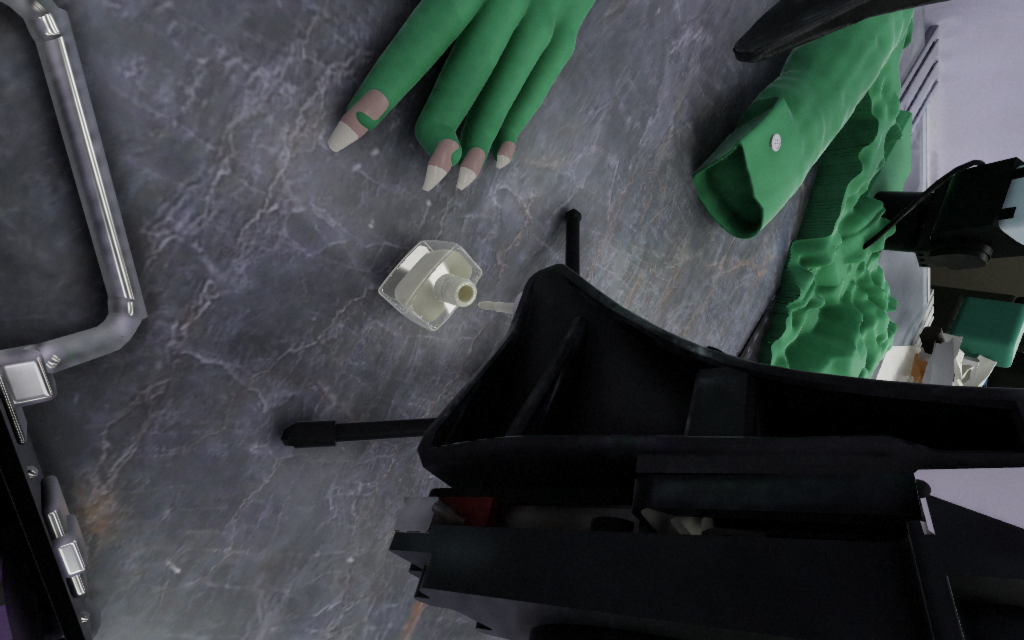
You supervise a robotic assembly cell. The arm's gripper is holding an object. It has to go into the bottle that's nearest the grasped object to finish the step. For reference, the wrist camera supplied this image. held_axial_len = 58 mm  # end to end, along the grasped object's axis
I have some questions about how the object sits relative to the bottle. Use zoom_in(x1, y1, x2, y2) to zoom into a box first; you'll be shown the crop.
zoom_in(440, 250, 540, 350)
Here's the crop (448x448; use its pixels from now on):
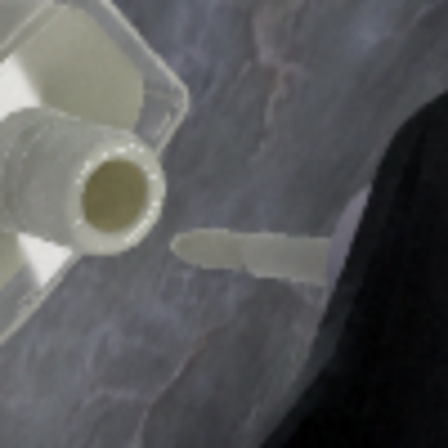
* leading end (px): (182, 244)
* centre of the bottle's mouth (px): (115, 196)
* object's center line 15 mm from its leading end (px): (295, 258)
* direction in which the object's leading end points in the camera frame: [-0.67, -0.10, 0.73]
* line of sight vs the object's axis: 39°
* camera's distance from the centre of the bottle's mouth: 20.4 cm
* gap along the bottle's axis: 7.4 mm
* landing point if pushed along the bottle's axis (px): (132, 229)
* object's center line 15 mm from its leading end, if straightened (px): (290, 277)
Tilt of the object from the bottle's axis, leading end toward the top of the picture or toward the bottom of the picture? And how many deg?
down, 6°
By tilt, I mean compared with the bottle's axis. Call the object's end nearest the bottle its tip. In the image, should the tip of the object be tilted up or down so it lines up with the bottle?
up
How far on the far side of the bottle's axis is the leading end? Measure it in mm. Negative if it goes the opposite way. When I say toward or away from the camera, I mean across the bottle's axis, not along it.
2.8
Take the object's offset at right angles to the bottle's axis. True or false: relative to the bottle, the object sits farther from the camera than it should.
True
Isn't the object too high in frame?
No
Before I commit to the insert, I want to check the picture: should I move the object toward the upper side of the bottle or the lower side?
Move it toward the upper side in the picture.
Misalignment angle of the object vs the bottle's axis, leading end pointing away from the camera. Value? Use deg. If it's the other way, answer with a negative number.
0
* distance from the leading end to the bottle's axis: 3.7 mm
